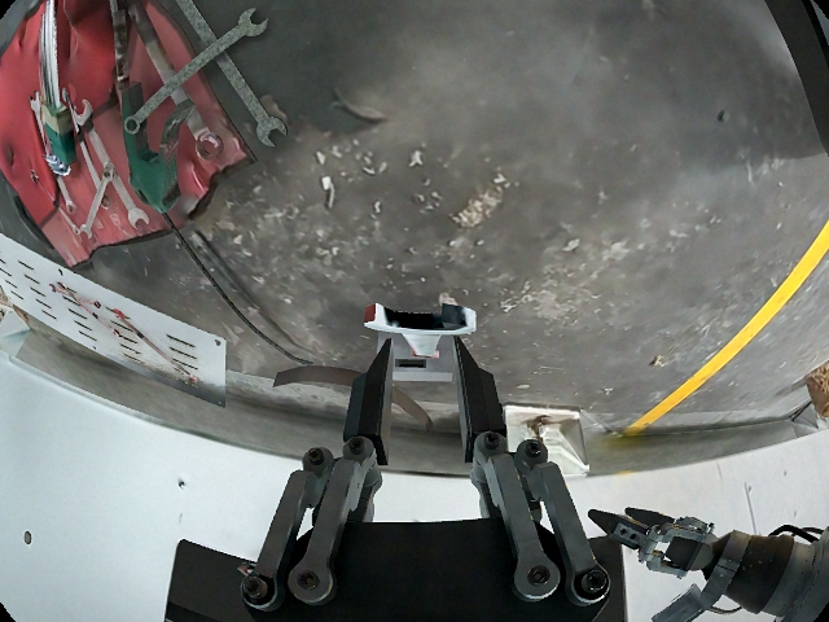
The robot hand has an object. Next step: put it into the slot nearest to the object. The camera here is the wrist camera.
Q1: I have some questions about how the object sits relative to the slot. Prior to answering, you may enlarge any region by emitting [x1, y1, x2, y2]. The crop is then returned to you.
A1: [360, 280, 490, 410]
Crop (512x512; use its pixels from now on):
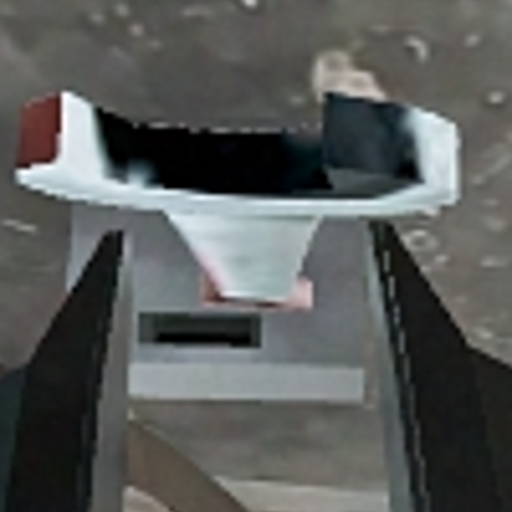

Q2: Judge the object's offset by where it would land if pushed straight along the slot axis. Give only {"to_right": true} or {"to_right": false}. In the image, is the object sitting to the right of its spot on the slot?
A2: {"to_right": true}

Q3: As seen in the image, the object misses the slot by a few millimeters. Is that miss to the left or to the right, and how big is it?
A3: To the right, 14 mm

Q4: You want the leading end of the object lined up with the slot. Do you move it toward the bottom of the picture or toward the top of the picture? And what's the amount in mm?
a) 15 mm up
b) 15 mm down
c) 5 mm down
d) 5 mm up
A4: c

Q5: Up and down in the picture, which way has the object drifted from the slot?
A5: Up

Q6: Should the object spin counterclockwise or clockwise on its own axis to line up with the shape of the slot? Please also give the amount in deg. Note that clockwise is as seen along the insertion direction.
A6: counterclockwise, 1°

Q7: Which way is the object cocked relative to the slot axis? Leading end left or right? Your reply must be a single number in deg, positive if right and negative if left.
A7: -2

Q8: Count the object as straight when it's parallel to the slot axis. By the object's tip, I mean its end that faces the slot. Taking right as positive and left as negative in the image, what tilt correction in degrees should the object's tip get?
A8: 2°

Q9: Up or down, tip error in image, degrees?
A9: Up 13°

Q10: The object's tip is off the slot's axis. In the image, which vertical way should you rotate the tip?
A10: Down

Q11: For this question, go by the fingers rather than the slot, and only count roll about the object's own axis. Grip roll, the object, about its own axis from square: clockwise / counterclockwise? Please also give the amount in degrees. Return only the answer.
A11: clockwise, 5°

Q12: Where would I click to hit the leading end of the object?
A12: (256, 295)

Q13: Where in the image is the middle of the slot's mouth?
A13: (199, 329)

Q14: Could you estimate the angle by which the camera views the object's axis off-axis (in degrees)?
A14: 3°

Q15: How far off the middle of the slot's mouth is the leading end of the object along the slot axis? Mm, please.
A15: Can't tell exactly from nearly end-on: probably 0 to 19 mm. A side view would settle it.

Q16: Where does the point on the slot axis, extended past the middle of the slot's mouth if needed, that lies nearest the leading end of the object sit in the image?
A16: (193, 316)

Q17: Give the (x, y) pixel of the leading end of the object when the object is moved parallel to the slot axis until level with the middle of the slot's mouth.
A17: (259, 309)
